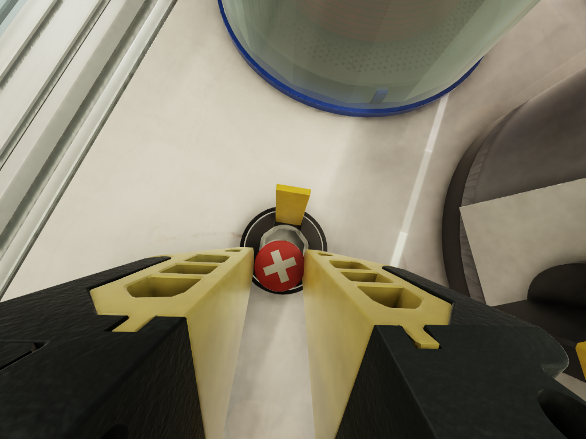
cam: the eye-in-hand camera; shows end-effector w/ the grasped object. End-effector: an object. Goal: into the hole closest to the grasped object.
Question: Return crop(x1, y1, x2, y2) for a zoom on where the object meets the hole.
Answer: crop(210, 190, 360, 340)
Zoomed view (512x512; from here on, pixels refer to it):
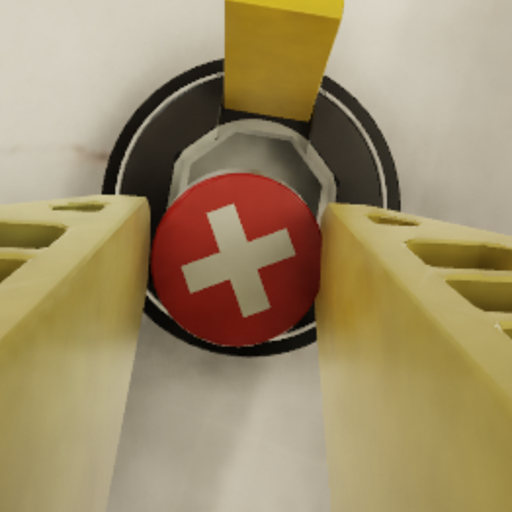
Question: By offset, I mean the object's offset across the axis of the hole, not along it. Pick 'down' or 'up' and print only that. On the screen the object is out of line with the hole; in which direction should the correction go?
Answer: up
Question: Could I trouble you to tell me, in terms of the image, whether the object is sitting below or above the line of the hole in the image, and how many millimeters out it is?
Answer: Below, 4.2 mm
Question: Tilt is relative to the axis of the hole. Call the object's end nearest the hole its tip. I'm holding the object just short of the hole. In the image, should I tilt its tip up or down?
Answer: Down
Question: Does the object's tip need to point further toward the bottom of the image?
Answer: Yes
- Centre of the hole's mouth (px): (250, 214)
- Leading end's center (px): (238, 247)
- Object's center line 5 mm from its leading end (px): (238, 255)
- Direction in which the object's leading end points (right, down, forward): [-0.07, 0.00, 1.00]
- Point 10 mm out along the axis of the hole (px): (250, 215)
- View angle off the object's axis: 11.9°
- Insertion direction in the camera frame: [-0.04, 0.14, 0.99]
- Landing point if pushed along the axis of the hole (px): (240, 241)
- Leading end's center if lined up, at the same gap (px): (249, 216)
